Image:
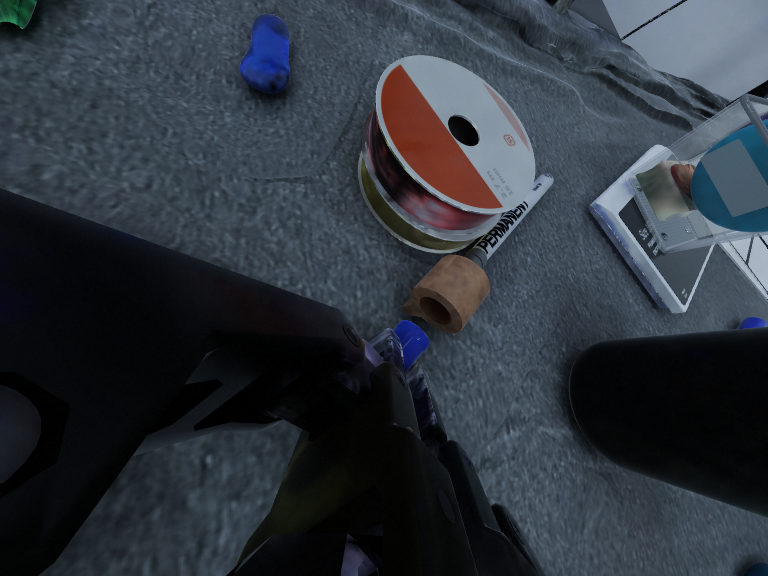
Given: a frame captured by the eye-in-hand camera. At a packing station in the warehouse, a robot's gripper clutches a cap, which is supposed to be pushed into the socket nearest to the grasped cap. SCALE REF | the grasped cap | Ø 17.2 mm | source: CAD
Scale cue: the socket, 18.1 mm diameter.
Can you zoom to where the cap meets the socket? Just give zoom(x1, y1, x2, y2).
zoom(380, 280, 480, 380)
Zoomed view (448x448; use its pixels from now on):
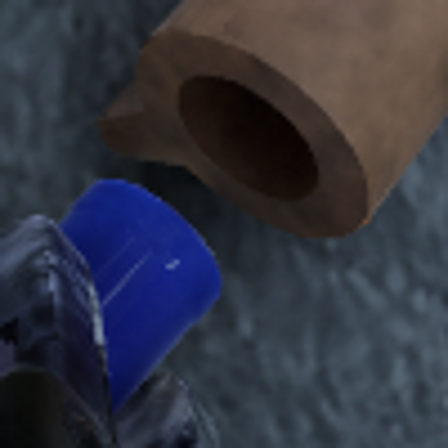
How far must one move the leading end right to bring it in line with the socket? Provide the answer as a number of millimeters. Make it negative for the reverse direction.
0
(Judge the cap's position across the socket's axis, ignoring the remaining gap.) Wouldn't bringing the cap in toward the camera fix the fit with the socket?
Yes
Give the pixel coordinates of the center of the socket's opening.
(245, 139)
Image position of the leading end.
(157, 236)
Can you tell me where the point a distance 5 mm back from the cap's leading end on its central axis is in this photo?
(127, 269)
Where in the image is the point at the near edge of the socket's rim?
(273, 105)
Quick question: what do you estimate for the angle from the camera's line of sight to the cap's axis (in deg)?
67
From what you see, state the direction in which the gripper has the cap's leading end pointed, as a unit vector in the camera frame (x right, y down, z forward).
[0.66, -0.62, 0.42]
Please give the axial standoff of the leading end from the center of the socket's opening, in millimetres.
15
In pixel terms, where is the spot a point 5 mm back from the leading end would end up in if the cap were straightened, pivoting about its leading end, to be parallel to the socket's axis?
(128, 270)
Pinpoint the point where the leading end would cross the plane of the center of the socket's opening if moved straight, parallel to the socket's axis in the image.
(237, 142)
